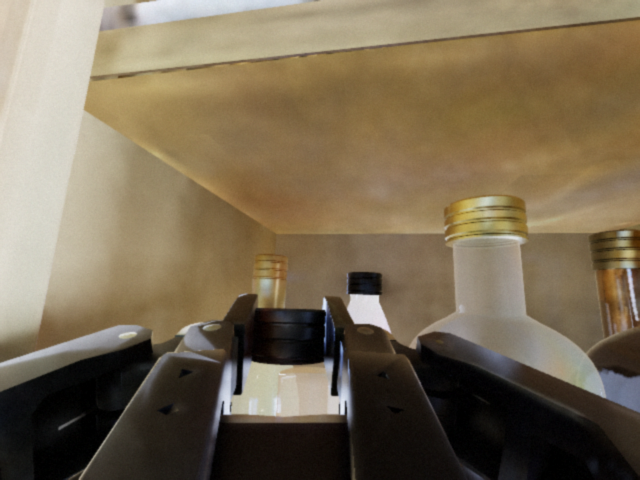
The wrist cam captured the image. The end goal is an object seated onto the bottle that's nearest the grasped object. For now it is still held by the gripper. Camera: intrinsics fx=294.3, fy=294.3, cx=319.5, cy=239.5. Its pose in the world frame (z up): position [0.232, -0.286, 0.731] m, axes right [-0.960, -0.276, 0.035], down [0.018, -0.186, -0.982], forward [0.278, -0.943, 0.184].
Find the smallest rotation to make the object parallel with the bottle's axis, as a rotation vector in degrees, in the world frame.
[-3, -2, 0]
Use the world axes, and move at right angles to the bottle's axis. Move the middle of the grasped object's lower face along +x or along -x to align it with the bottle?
-x
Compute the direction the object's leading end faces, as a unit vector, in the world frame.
[-0.03, 0.06, -1.00]
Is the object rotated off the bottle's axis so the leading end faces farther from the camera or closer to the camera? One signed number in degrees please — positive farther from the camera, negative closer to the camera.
-4
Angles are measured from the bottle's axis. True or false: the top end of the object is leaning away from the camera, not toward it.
True
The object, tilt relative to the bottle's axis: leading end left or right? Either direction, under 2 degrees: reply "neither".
neither
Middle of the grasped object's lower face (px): [288, 359]
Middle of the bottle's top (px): [311, 374]
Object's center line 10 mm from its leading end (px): [289, 332]
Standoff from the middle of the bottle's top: 5.4 mm
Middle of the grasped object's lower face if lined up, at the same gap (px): [311, 359]
